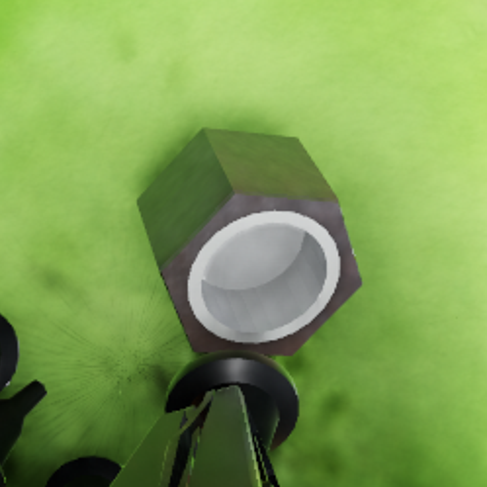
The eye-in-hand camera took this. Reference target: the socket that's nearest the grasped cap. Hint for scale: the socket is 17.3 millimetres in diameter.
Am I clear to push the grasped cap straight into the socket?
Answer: Not yet. Swing the grasped cap's back end 10 deg right and 4 deg away from the camera, pivoting on its leading end. Shift the grasped cap 9.6 mm right and 1.0 mm towards the camera. Then guide it straight in.
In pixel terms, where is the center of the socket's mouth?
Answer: (264, 279)
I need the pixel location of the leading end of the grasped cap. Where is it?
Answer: (231, 396)
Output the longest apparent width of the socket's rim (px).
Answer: 131 px
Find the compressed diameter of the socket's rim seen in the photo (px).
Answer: 104 px
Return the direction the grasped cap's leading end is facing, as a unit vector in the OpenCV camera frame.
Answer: [-0.05, -0.47, 0.88]
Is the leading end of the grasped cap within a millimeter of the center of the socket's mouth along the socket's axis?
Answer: No
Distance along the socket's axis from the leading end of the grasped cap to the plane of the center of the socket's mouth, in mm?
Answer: 17.2 mm
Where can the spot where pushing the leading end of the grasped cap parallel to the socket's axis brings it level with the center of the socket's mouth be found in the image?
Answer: (200, 312)
